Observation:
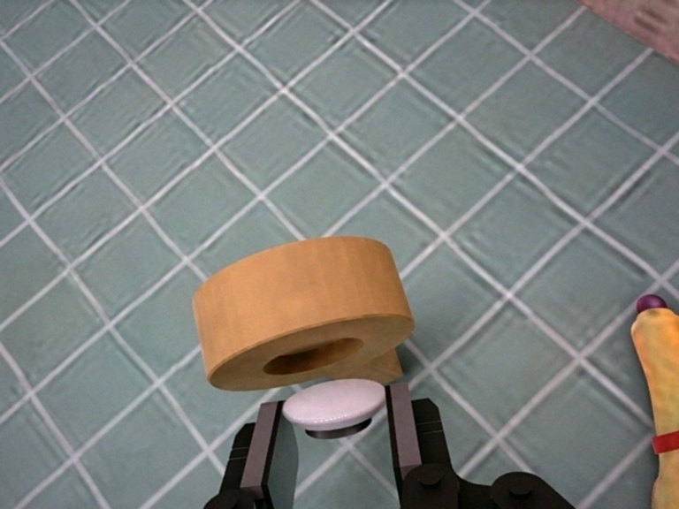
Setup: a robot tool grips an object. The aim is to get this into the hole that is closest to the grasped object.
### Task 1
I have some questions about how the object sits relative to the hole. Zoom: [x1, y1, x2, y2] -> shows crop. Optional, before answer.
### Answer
[220, 250, 460, 490]
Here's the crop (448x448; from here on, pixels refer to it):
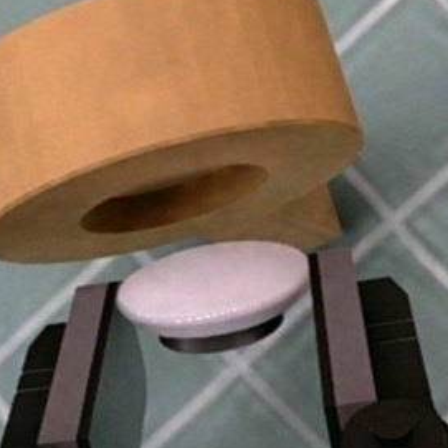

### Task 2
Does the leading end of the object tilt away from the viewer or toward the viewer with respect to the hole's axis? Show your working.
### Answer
If it were straight, the object would be seen about 79° from end-on
It's seen about 109° from end-on
Its tail end leans 109 - 79 = 30° away from the viewer, so its leading end points toward the viewer
=> Toward

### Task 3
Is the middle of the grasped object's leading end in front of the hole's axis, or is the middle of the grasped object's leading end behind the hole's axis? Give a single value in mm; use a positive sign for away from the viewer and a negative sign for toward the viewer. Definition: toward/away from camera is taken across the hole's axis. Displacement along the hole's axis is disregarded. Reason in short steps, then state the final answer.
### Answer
Leading end at [209, 257], hole at [175, 200]
Gap along the axis ≈ 12.5 mm
Pushed straight in, it lands at [188, 179]
Its miss has a component of 16.8 px toward the viewer
Scale that way ≈ 1.56 px/mm
Offset = 16.8 / 1.56 = 10.8 mm
=> -10.8

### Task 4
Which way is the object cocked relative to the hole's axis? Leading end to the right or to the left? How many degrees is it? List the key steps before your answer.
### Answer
Leading end at [209, 257]
10 mm back along its center line: [220, 320]
If it were straight, that would be at [227, 323]
The difference has a component of 5.5 px to the left
At about 6.73 px/mm, that's 5.5 / 6.73 = 0.8 mm
Its tail end leans asin(0.8 / 10) = 5° that way, so its leading end points to the right
=> Right, 5°

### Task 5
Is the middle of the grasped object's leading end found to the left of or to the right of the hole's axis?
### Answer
Right
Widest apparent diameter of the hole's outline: 196 px
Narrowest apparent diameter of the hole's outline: 47 px
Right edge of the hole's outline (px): [269, 174]
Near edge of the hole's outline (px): [168, 176]
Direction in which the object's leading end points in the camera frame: [-0.17, -0.98, -0.13]
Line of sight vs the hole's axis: 76°
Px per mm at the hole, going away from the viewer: 1.5
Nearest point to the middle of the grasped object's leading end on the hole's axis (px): [195, 275]
